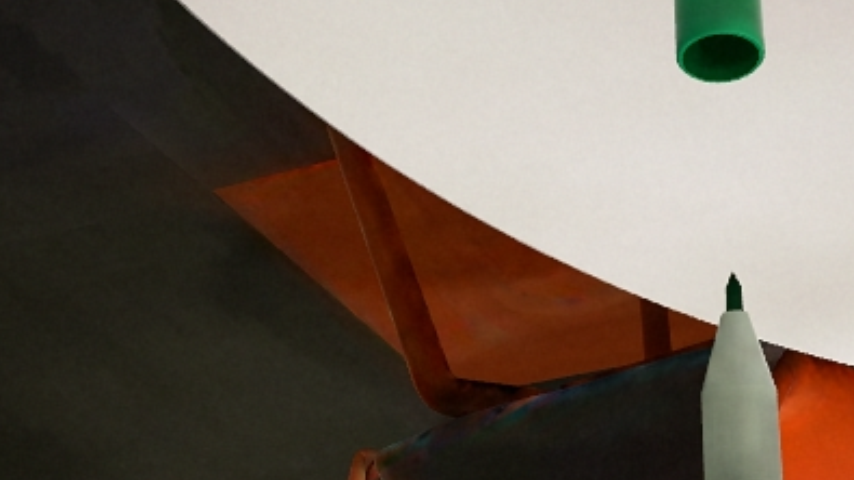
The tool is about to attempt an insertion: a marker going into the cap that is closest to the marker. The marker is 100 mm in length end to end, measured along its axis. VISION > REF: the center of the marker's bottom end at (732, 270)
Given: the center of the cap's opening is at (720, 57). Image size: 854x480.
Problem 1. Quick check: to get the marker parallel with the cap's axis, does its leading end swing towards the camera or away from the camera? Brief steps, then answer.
If it were straight, the marker would be seen about 60° from end-on
It's seen about 75° from end-on
Its tail end leans 75 - 60 = 15° away from the camera, so its leading end points towards the camera
Answer: away
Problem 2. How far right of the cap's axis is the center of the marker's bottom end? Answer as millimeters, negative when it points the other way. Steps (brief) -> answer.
Leading end at (732, 270), cap at (720, 57)
Gap along the axis ≈ 29.7 mm
Pushed straight in, it lands at (721, 57)
Its miss has a component of 0.8 px right
Scale that way ≈ 8.29 px/mm
Offset = 0.8 / 8.29 = 0.1 mm
Answer: +0.1
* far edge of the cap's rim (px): (721, 80)
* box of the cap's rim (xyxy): [682, 33, 759, 80]
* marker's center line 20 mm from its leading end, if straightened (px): (741, 433)
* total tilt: 14°
